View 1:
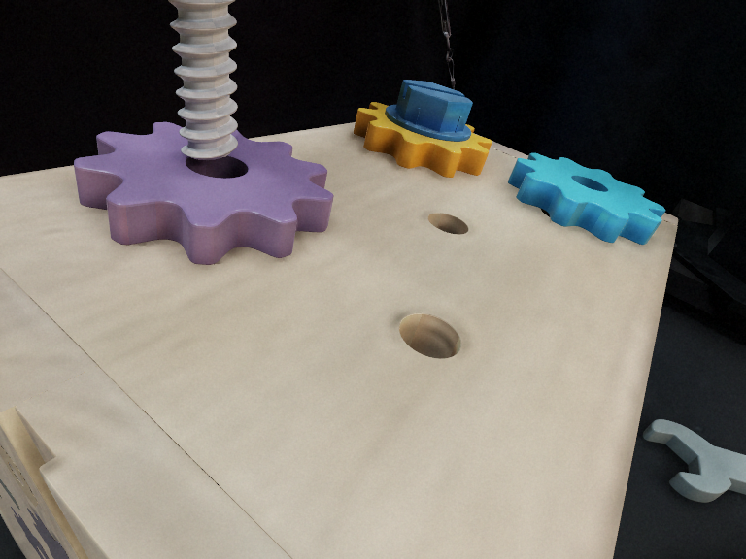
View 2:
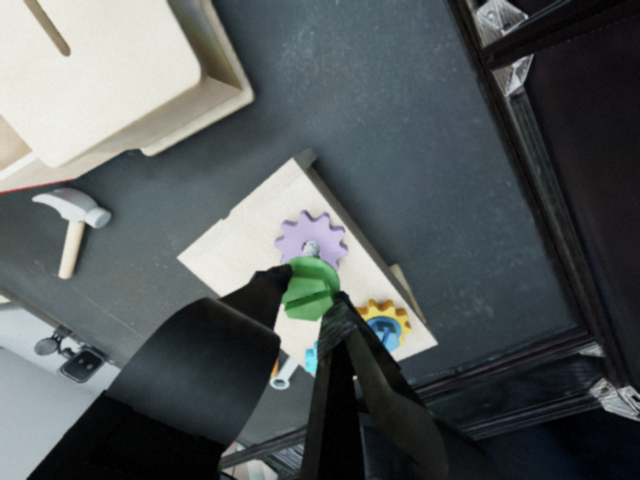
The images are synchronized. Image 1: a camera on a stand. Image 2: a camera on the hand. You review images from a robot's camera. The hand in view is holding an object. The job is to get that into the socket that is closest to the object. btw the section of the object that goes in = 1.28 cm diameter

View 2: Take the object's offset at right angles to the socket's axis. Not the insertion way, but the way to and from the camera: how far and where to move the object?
2.3 mm farther from the camera
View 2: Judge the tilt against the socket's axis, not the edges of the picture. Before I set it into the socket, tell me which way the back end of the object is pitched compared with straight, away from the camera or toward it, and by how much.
Toward the camera by 4°
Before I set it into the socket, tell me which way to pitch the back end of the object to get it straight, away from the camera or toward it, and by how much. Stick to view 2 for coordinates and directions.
Away from the camera by 4°
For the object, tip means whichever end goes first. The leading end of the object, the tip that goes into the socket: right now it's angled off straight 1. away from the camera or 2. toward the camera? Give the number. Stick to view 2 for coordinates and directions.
1
